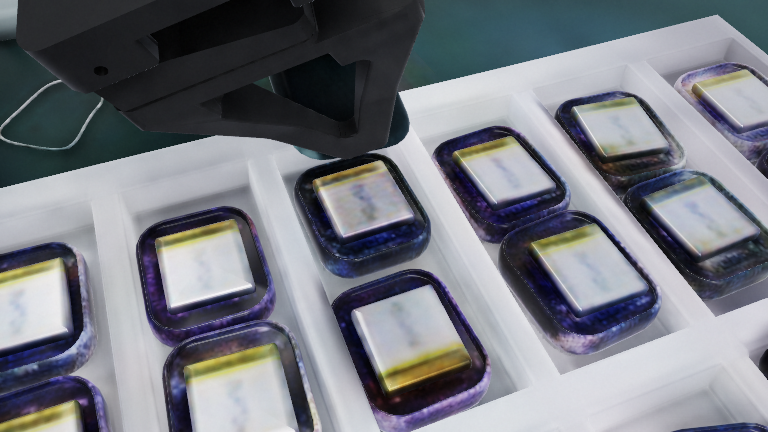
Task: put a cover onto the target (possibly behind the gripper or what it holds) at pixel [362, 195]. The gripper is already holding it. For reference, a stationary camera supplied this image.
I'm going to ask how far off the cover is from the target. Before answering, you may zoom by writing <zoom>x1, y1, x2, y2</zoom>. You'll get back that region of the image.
<zoom>190, 0, 500, 310</zoom>
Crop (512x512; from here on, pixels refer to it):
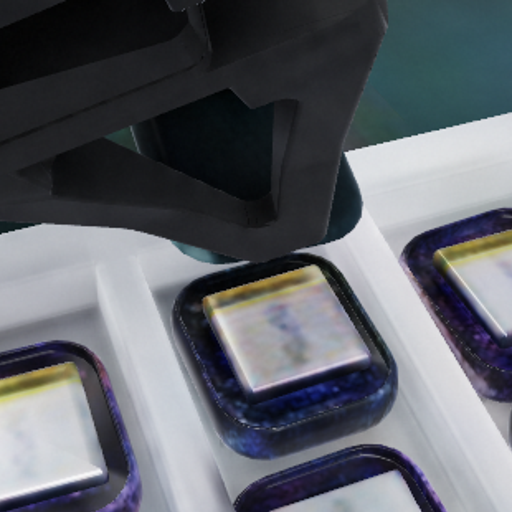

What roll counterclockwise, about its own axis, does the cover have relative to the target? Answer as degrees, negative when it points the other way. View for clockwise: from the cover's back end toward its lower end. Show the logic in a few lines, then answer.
Across its lower end, its midline runs from (146, 176) to (337, 140)
Matched to the target, that would run from (147, 180) to (335, 136)
So it's rolled about 3° clockwise
Final answer: -3

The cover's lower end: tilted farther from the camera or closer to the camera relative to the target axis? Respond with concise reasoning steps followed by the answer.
Lower end at (244, 158)
10 mm back along its center line: (247, 123)
If it were straight, that would be at (241, 115)
The difference has a component of 6.8 px closer to the camera
At about 3.27 px/mm, that's 6.8 / 3.27 = 2.1 mm
Its back end leans asin(2.1 / 10) = 12° that way, so its lower end points farther from the camera
Final answer: farther

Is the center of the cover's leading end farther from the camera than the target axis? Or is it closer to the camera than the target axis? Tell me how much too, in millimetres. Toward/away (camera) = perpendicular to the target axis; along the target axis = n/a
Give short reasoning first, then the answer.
Lower end at (244, 158), target at (284, 322)
Gap along the axis ≈ 32.2 mm
Pushed straight on, it lands at (250, 278)
Its miss has a component of 45.8 px farther from the camera
Scale that way ≈ 3.4 px/mm
Offset = 45.8 / 3.4 = 13.5 mm
Final answer: farther, 13.5 mm

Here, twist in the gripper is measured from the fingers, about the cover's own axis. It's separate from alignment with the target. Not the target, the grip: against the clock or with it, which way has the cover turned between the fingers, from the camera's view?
against

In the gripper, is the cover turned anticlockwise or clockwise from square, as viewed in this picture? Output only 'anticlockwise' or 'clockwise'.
anticlockwise

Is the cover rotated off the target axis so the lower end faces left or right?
left

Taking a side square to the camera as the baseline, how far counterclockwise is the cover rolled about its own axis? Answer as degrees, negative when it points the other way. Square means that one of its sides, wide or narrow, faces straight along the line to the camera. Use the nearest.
22
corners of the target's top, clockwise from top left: (199, 294), (317, 260), (374, 353), (248, 392)
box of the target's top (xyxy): [199, 260, 374, 392]
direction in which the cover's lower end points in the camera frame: [-0.12, 0.50, 0.86]
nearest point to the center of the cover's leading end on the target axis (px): (282, 202)
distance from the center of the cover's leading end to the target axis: 15.1 mm
